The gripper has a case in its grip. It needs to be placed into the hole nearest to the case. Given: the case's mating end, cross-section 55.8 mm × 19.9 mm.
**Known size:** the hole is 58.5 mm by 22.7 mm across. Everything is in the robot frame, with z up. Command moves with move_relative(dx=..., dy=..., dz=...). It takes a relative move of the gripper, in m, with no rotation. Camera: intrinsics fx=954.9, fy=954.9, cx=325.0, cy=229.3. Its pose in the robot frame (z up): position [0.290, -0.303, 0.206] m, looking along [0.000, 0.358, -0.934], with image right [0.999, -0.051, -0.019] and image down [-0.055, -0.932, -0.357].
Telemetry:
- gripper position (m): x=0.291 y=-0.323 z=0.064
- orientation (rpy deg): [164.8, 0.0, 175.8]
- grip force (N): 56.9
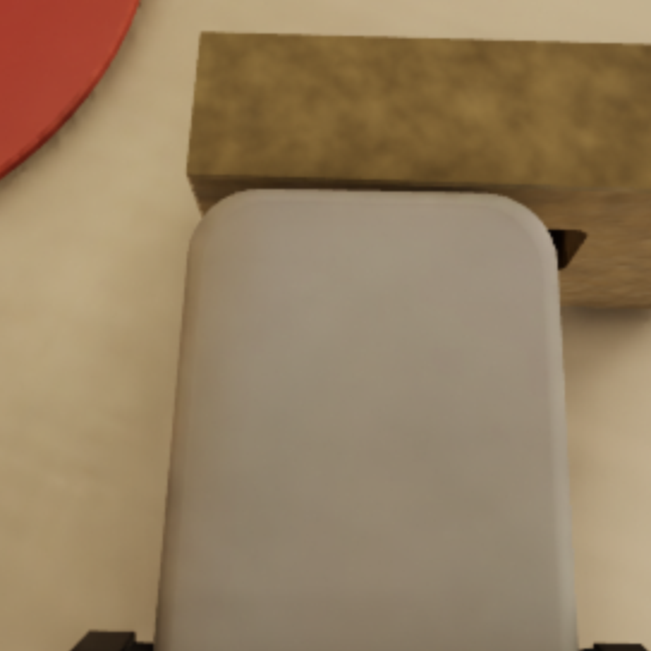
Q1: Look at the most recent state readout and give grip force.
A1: 56.9 N
